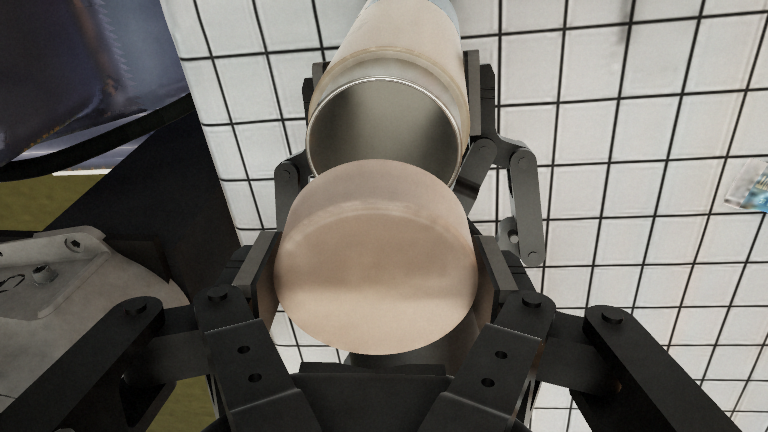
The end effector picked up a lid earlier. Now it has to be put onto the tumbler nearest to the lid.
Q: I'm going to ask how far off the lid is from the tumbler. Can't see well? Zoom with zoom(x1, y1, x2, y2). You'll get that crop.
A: zoom(200, 0, 630, 430)
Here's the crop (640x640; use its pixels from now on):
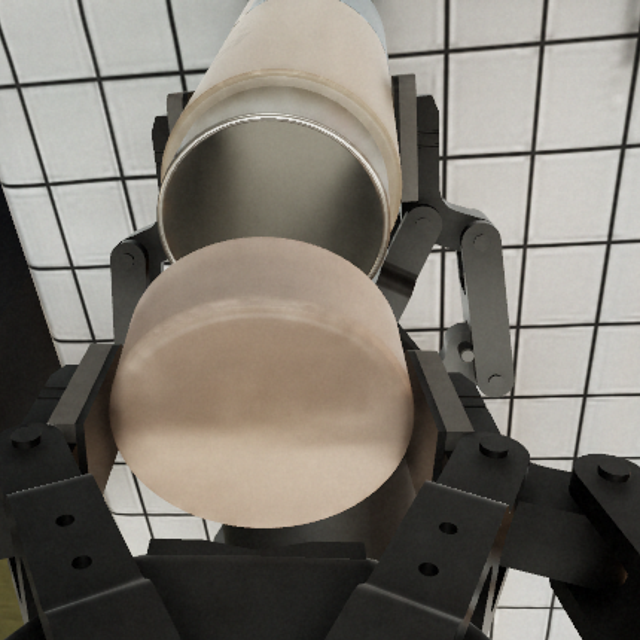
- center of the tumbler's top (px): [272, 228]
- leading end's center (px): [263, 355]
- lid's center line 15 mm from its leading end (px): [262, 396]
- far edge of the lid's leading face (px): [244, 450]
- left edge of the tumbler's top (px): [155, 205]
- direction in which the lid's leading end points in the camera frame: [0.01, -0.57, 0.82]
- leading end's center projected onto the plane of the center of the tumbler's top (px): [271, 311]
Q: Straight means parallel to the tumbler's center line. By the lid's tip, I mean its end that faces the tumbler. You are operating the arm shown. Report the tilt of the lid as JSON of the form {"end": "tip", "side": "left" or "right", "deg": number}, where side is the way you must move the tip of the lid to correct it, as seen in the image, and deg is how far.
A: {"end": "tip", "side": "right", "deg": 5.0}
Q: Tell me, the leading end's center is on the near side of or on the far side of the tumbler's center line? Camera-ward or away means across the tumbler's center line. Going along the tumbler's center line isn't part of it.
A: far side
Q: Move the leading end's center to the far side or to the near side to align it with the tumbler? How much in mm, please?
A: 23 mm to the near side
